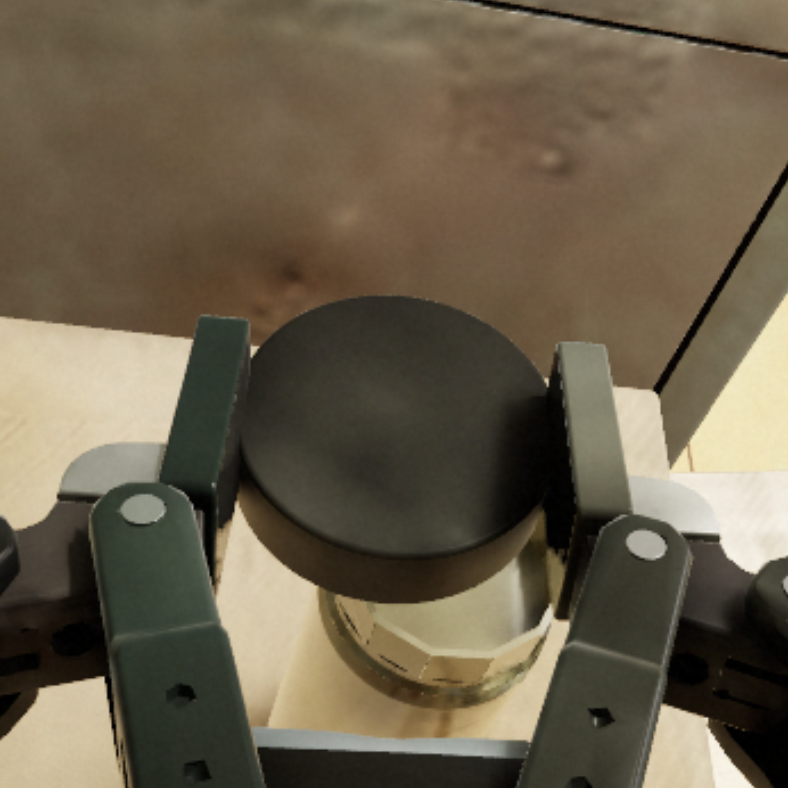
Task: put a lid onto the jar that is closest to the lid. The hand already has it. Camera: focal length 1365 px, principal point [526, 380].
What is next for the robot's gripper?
Swing the lid's top 5° right, pivoting on its bottom. Move the lid 15.5 mm right and 12.1 mm farther from the camera. Then slide it straight on.

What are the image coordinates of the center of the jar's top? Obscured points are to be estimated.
[458, 551]

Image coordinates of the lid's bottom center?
[391, 467]

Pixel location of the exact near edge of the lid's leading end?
[332, 594]

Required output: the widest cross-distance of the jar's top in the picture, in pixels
230 px

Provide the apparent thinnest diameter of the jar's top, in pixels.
197 px

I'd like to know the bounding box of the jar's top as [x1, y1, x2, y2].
[344, 454, 566, 658]

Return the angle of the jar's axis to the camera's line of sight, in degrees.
32°

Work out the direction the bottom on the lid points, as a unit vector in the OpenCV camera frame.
[-0.18, 0.61, 0.77]

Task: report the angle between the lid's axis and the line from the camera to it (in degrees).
35°

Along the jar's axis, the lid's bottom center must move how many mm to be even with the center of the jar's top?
34.7 mm

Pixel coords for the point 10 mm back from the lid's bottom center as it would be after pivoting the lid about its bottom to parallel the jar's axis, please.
[404, 431]

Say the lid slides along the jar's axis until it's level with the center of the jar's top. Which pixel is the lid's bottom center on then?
[352, 572]
